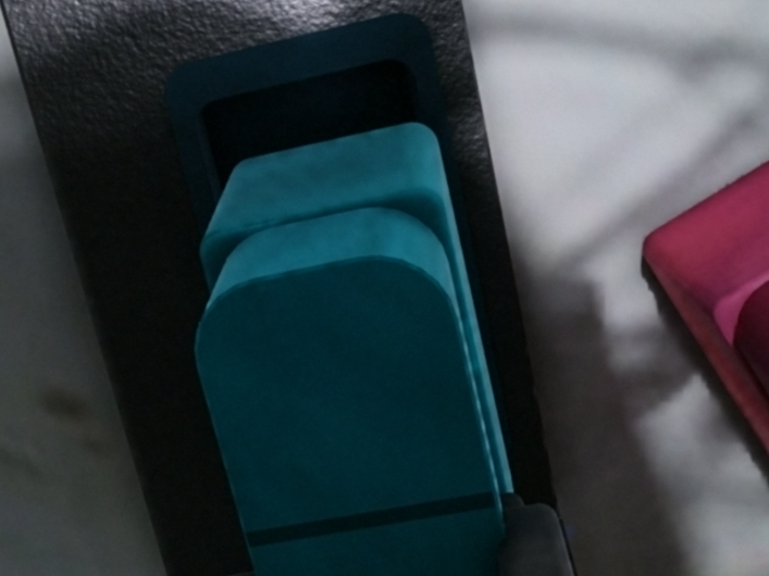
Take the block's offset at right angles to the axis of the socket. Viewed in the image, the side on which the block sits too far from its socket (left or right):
Right

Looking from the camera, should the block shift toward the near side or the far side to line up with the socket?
Near side

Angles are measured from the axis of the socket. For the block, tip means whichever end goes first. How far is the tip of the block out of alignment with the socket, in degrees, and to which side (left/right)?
5 degrees, right
